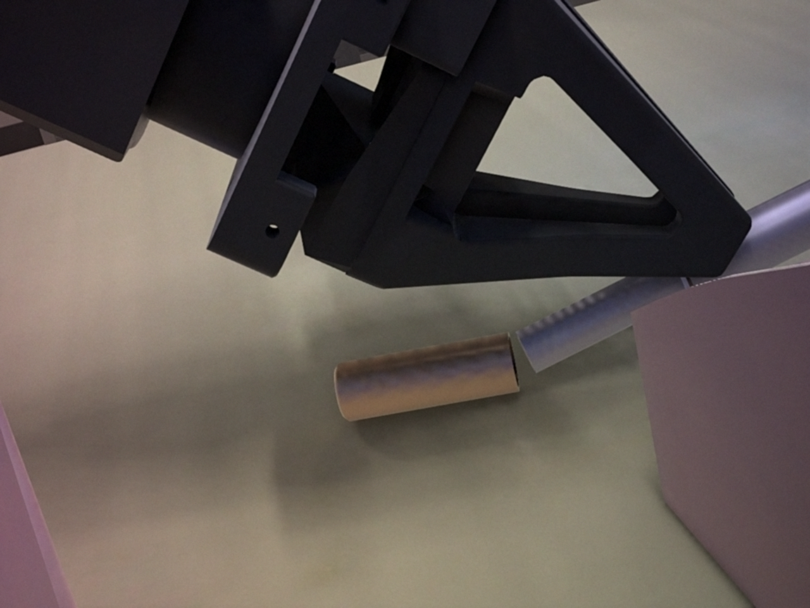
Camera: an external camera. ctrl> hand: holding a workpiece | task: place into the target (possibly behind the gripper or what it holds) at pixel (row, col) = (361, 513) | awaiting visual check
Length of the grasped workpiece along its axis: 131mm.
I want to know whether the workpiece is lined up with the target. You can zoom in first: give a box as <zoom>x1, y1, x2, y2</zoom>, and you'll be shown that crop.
<zoom>480, 220, 710, 450</zoom>
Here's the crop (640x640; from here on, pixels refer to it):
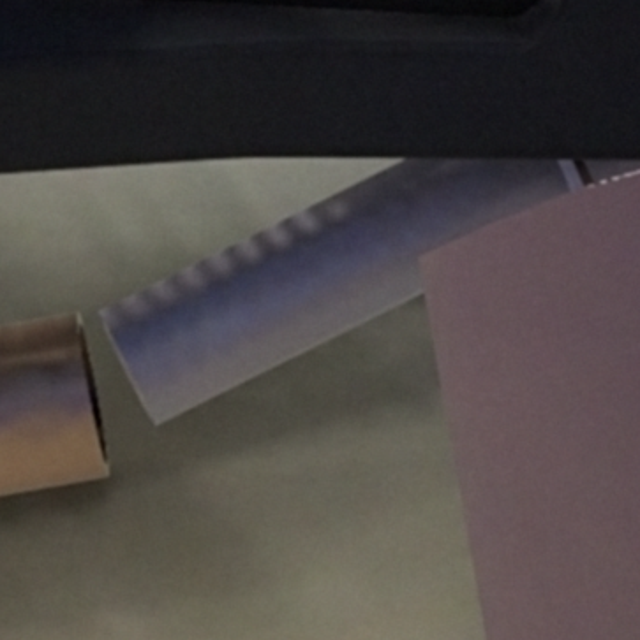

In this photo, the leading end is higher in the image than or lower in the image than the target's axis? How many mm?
1.4 mm higher

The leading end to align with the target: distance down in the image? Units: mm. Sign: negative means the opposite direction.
1.4

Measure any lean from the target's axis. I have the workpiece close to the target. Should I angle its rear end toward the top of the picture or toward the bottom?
Bottom

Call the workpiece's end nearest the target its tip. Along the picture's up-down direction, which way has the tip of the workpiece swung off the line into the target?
Downward

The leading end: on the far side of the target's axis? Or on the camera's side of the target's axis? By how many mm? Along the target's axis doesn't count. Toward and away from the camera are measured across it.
Hard to tell from this view: probably between 7.0 mm to the camera's side and 3.0 mm to the far side. I'd look again from closer, or from another side.

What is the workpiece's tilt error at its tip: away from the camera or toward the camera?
The tip is off by 5° toward the camera.

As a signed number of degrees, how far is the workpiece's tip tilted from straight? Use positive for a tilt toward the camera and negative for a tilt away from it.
+5°
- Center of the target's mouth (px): [93, 393]
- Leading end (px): [126, 369]
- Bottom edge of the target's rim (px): [106, 465]
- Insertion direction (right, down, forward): [-0.97, 0.18, 0.13]
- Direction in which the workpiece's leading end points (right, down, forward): [-0.90, 0.44, 0.02]
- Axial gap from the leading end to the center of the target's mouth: 2.9 mm
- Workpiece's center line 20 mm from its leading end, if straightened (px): [381, 323]
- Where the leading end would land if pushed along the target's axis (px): [89, 375]
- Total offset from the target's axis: 1.6 mm
